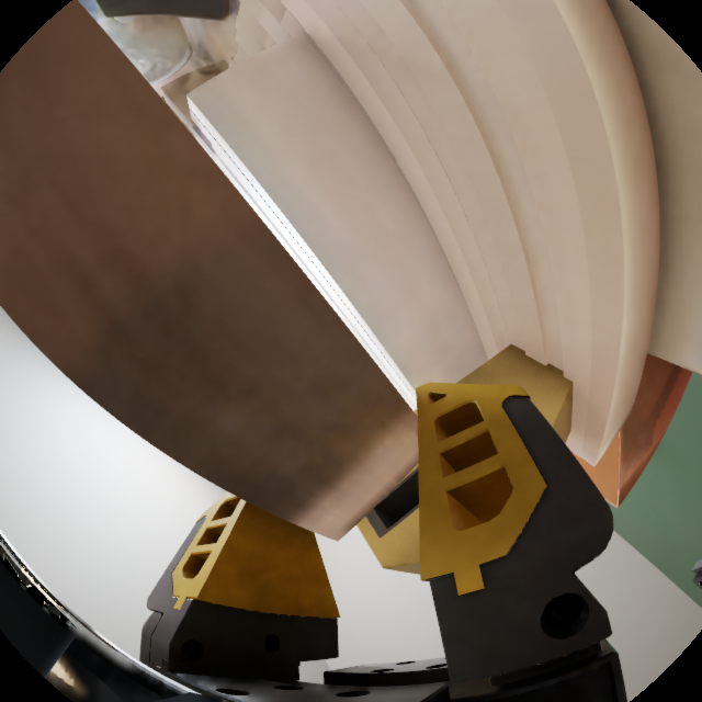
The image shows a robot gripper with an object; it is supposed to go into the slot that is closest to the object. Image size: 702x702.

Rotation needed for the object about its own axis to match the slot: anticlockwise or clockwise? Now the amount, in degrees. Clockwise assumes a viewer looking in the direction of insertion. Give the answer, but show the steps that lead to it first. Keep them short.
Across its leading end, its midline runs from (330, 529) to (425, 433)
Matched to the slot, that would run from (327, 524) to (430, 437)
So it's rolled about 6° anticlockwise
=> 6° clockwise

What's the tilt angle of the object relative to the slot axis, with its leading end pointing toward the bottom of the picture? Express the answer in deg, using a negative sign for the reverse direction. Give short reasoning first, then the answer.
Leading end at (378, 483)
50 mm back along its center line: (282, 409)
If it were straight, that would be at (283, 412)
The difference has a component of 4.2 px toward the top of the picture
At about 3.23 px/mm, that's 4.2 / 3.23 = 1.3 mm
Its tail end leans asin(1.3 / 50) = 1° that way, so its leading end points toward the bottom of the picture
=> 1

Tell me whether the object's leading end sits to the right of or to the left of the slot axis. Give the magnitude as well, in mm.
2.6 mm left

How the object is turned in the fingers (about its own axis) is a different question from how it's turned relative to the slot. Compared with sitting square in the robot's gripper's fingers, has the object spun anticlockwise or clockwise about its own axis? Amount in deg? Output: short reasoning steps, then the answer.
Across its leading end, its midline runs from (330, 529) to (425, 433)
Square in the fingers, that would run from (321, 502) to (443, 458)
So it's rolled about 30° anticlockwise
=> 30° anticlockwise

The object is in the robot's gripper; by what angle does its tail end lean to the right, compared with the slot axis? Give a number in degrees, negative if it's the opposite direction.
-1

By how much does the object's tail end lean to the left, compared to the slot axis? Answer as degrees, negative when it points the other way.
1

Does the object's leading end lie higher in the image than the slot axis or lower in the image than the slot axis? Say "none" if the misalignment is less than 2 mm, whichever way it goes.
Lower

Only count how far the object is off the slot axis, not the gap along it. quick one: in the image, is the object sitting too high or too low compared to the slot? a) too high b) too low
b

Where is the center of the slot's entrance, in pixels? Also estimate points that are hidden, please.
(420, 484)

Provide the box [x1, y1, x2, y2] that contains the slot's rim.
[373, 439, 469, 529]

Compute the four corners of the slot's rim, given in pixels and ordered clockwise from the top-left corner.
(373, 508), (450, 439), (469, 457), (387, 529)

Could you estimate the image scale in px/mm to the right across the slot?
2.0

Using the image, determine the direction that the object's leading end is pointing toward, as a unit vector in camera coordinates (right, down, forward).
[0.54, 0.65, 0.54]

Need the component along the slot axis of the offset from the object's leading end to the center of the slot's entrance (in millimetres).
39.8

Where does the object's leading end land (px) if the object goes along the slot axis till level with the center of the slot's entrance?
(418, 510)
